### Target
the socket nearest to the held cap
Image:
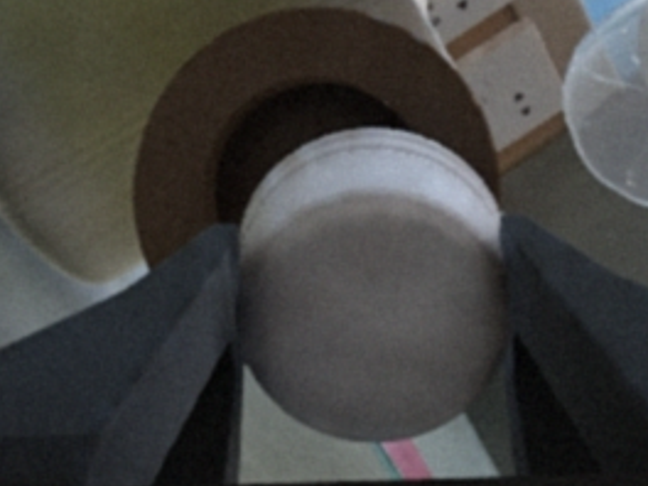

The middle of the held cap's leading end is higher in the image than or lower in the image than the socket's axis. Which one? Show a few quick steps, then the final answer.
Leading end at (372, 253), socket at (314, 189)
Gap along the axis ≈ 37.2 mm
Pushed straight in, it lands at (389, 248)
Its miss has a component of 58.7 px down in the image
Scale that way ≈ 7.17 px/mm
Offset = 58.7 / 7.17 = 8.2 mm
Answer: lower

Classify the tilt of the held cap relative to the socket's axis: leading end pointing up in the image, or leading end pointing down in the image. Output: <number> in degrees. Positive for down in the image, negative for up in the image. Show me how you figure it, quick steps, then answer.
Leading end at (372, 253)
10 mm back along its center line: (373, 292)
If it were straight, that would be at (366, 255)
The difference has a component of 36.8 px down in the image
At about 9.22 px/mm, that's 36.8 / 9.22 = 4.0 mm
Its rear end leans asin(4.0 / 10) = 24° that way, so its leading end points up in the image
Answer: -24

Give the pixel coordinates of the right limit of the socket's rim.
(428, 189)

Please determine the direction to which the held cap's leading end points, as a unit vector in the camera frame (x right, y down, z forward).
[0.00, -0.24, 0.97]

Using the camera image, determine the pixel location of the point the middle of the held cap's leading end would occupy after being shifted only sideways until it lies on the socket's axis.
(282, 183)
